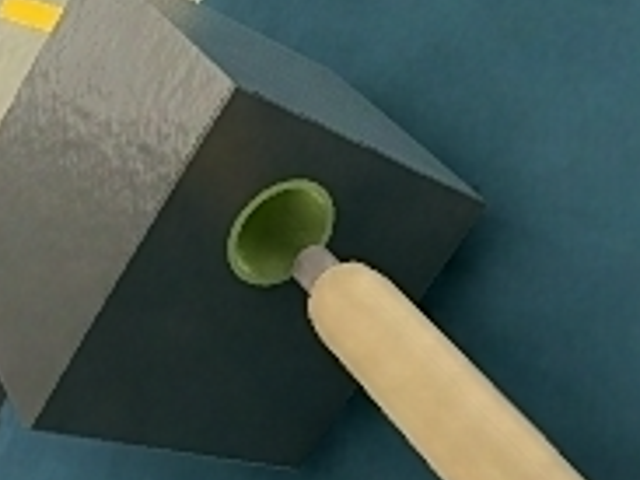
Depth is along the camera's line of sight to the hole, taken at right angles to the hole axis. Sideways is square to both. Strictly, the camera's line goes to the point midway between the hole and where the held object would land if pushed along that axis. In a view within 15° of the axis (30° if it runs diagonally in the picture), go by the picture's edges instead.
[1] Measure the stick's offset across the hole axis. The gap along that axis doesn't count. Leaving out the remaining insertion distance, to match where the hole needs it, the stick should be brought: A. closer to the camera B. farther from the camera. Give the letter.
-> A
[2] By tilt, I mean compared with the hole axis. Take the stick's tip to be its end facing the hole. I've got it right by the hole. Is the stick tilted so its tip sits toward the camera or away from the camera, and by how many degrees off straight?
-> Tip toward the camera, 3.8°
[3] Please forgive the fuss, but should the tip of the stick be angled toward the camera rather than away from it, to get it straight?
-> No
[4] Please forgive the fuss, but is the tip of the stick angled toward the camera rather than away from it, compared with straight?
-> Yes
